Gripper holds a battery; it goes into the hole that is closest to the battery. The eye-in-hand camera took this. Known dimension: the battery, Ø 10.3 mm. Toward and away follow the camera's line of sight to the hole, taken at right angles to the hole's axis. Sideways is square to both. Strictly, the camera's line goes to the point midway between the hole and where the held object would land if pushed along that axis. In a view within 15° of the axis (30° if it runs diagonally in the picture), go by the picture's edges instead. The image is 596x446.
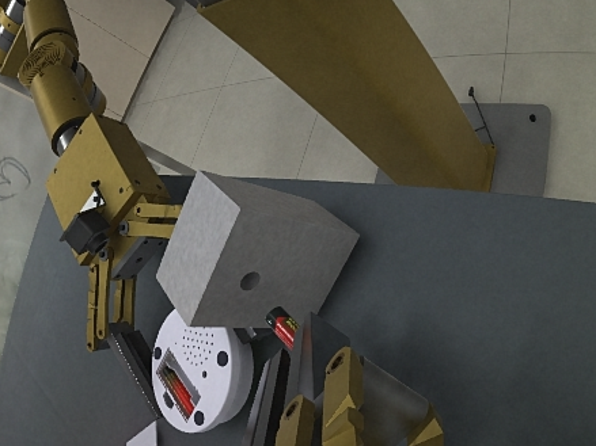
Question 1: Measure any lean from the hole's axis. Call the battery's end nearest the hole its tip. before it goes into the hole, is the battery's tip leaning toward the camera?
yes

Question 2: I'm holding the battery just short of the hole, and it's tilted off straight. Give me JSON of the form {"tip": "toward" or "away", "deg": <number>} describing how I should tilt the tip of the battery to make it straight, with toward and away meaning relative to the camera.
{"tip": "away", "deg": 12}

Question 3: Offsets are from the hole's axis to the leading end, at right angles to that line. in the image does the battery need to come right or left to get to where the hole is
right

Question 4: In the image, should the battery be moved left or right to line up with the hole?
Right

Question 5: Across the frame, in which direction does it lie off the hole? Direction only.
left

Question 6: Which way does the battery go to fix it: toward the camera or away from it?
Toward the camera, 4 mm.
